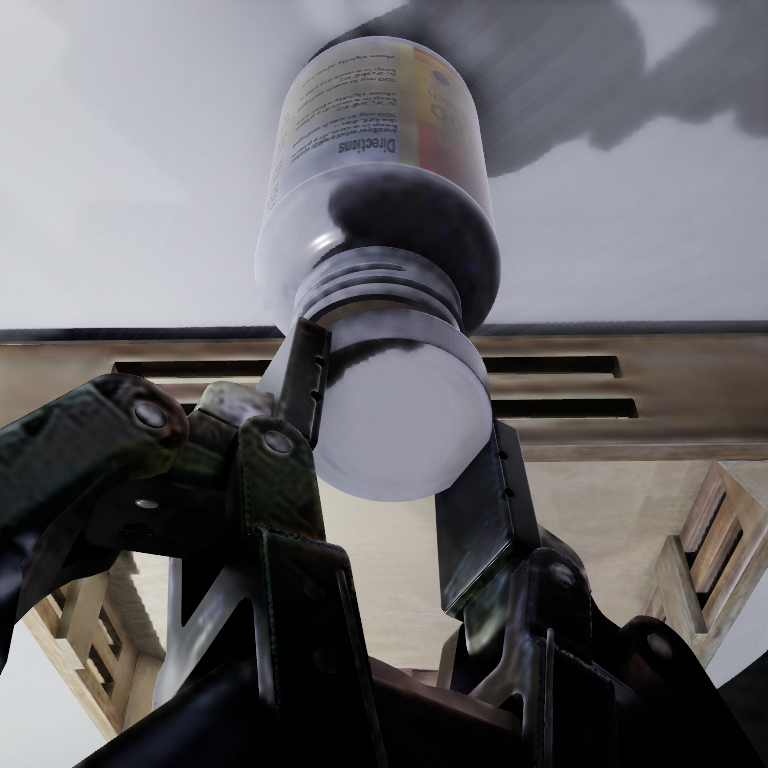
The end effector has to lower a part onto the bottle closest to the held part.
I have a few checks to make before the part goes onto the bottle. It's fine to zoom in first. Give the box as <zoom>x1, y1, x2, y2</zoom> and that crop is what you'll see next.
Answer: <zoom>210, 170, 560, 520</zoom>
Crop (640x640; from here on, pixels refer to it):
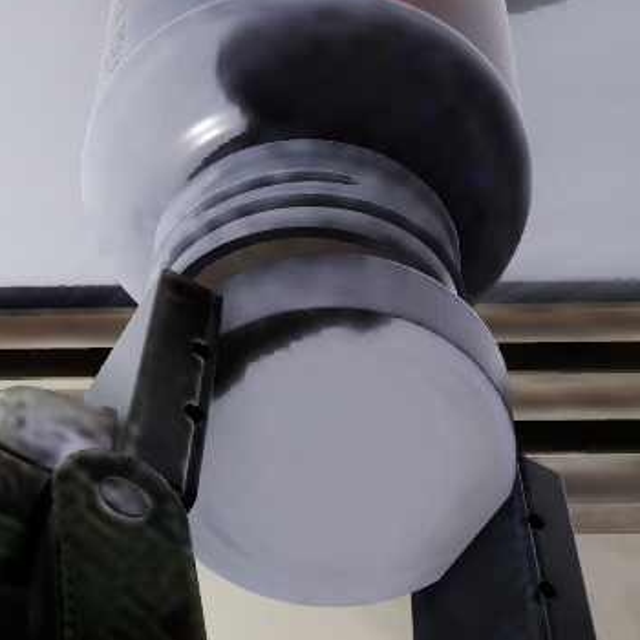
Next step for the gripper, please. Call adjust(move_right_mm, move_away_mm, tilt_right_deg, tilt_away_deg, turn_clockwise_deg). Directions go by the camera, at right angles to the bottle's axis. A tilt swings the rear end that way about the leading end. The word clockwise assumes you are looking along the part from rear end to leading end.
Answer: adjust(-2.9, -4.2, 1, 13, 0)
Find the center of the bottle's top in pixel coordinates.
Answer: (306, 344)
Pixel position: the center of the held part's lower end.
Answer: (331, 409)
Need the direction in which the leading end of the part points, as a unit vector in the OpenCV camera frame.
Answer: [0.01, -0.54, 0.84]
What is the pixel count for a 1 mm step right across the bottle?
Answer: 8.9
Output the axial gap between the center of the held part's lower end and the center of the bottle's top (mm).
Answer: 6.1 mm
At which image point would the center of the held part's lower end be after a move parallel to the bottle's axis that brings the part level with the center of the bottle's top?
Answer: (331, 370)
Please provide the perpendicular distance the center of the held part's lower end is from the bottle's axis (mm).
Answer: 5.1 mm
